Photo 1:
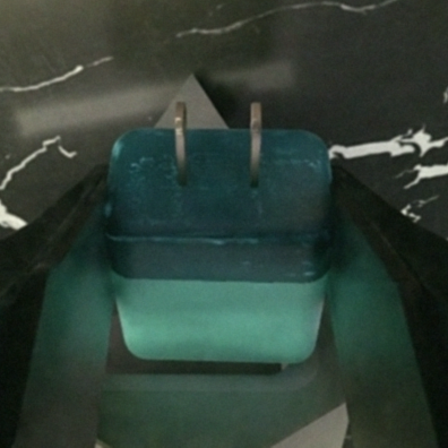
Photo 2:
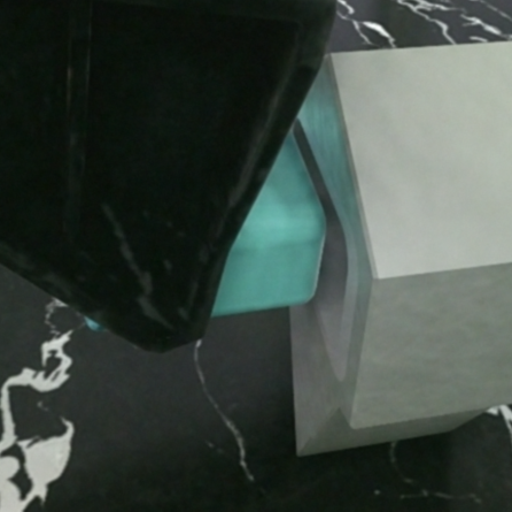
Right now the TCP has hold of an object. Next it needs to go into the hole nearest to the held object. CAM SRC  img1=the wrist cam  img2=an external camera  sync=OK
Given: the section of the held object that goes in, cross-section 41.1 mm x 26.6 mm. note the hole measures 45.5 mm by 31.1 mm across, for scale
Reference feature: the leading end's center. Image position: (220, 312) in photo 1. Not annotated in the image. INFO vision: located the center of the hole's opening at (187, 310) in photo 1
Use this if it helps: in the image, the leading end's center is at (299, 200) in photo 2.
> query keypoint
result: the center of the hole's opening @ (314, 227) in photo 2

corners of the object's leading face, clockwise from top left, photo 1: (138, 264), (305, 268), (312, 367), (126, 361)
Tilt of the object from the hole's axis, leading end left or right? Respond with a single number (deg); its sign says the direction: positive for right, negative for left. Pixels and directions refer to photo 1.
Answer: 2
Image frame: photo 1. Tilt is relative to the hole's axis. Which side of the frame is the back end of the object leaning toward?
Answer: Left
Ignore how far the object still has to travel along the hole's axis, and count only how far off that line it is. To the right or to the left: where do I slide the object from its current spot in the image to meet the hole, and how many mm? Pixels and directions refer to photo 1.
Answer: To the left, 7.2 mm
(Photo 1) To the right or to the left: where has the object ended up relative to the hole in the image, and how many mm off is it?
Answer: To the right, 7.2 mm
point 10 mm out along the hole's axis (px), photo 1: (187, 282)
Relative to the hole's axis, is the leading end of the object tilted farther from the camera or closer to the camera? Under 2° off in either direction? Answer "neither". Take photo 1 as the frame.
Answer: farther
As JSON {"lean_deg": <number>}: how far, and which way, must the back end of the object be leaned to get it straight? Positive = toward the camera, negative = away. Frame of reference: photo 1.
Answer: {"lean_deg": -3}
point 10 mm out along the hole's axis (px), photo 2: (266, 232)
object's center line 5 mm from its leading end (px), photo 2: (277, 202)
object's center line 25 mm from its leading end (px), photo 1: (219, 243)
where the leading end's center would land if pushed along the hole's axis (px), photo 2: (306, 199)
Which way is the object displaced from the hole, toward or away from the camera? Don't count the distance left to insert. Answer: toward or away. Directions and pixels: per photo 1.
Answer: toward
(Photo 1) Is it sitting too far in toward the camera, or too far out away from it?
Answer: Too far in toward the camera
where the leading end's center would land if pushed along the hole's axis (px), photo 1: (220, 316)
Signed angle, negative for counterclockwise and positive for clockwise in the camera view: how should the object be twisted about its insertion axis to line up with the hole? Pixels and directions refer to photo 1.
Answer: -2°
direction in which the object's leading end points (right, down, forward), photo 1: [0.03, 0.75, 0.66]
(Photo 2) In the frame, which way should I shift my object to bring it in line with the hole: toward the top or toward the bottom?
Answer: bottom
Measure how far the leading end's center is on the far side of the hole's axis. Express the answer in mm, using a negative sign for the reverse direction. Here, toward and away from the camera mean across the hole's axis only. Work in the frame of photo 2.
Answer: 4.4
